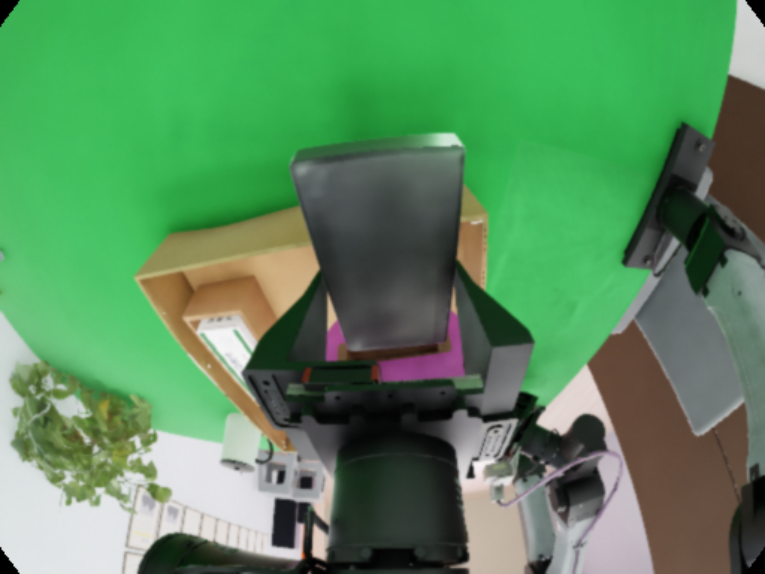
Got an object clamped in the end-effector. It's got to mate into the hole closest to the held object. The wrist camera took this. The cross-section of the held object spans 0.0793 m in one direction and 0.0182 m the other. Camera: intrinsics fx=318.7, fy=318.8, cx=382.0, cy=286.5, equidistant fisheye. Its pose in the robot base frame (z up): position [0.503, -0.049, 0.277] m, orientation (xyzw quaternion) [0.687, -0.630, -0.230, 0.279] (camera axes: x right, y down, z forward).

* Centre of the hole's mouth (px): [393, 348]
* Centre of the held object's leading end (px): [396, 339]
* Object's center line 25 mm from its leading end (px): [394, 321]
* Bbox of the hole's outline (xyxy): [347, 332, 442, 363]
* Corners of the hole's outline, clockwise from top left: [347, 344], [438, 332], [442, 350], [347, 363]
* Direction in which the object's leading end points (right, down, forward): [0.09, 0.65, 0.75]
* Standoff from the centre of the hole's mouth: 18.5 mm
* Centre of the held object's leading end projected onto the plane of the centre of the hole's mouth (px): [399, 352]
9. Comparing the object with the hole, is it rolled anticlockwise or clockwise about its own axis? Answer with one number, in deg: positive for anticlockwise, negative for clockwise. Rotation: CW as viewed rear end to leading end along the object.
-1
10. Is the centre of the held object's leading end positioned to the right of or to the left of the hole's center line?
Right
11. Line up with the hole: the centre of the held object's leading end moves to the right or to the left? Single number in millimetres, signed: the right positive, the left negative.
-4.0
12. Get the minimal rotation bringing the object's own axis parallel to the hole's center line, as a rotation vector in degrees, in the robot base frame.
[-2, 6, 3]
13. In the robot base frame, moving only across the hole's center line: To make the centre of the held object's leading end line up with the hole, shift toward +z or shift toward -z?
-z
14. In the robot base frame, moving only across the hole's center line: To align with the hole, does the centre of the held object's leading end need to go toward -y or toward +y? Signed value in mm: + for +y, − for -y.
4.4
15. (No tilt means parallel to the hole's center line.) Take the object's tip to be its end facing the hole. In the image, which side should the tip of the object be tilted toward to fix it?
Right
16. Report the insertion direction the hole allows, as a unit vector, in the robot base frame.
[-0.97, -0.24, 0.00]
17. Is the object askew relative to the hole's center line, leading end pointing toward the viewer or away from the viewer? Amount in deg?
Away, 7°
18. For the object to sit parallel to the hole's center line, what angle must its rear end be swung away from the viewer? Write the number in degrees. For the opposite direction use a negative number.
7
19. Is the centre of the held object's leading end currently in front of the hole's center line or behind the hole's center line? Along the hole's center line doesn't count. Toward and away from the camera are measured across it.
In front
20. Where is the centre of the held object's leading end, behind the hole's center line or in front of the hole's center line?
In front
